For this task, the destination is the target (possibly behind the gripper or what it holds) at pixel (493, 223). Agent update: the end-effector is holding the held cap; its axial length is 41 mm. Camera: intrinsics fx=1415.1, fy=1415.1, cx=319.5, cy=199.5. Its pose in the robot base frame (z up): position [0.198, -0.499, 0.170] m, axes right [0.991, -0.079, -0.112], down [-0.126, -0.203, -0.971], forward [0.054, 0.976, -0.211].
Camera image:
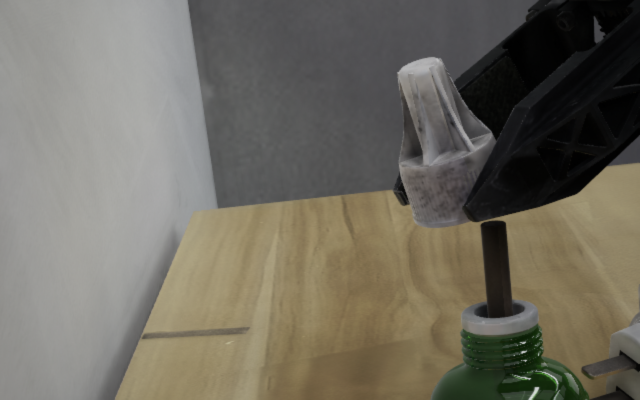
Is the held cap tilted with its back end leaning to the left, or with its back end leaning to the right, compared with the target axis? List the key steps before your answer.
Lower end at (463, 204)
30 mm back along its center line: (430, 102)
If it were straight, that would be at (453, 95)
The difference has a component of 22.8 px to the left
At about 3.8 px/mm, that's 22.8 / 3.8 = 6.0 mm
Its back end leans asin(6.0 / 30) = 12° that way, so its lower end points to the right
Answer: Left
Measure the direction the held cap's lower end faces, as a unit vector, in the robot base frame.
[0.22, 0.09, -0.97]
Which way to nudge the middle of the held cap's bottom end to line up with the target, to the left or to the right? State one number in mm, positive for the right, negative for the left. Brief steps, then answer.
Lower end at (463, 204), target at (493, 223)
Gap along the axis ≈ 6.4 mm
Pushed straight on, it lands at (465, 227)
Its miss has a component of 27.7 px to the left
Scale that way ≈ 3.71 px/mm
Offset = 27.7 / 3.71 = 7.5 mm
Answer: 7.5
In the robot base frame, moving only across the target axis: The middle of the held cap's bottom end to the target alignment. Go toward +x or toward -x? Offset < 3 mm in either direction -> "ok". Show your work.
Move to the right ≈ 7.5 mm, along [0.99, -0.17, 0.00]
Move away from the viewer ≈ 2.5 mm, along [0.17, 0.99, 0.00]
x: 7.5 × 0.99 + 2.5 × 0.17 = 7.8 mm
Answer: +x
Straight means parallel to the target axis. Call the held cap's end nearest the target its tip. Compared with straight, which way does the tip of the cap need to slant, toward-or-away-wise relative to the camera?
Toward the camera
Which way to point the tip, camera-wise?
Toward the camera.
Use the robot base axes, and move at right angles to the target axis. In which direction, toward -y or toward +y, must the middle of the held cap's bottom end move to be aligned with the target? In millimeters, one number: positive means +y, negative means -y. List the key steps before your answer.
Move to the right ≈ 7.5 mm, along [0.99, -0.17, 0.00]
Move away from the viewer ≈ 2.5 mm, along [0.17, 0.99, 0.00]
y: 7.5 × -0.17 + 2.5 × 0.99 = 1.2 mm
Answer: 1.2
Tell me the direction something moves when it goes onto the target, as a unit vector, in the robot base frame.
[0.00, 0.00, -1.00]
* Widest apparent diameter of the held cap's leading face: 104 px
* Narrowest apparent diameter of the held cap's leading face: 35 px
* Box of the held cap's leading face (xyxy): [413, 182, 513, 228]
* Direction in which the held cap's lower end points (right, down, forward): [0.32, 0.90, 0.30]
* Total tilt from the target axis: 14 degrees
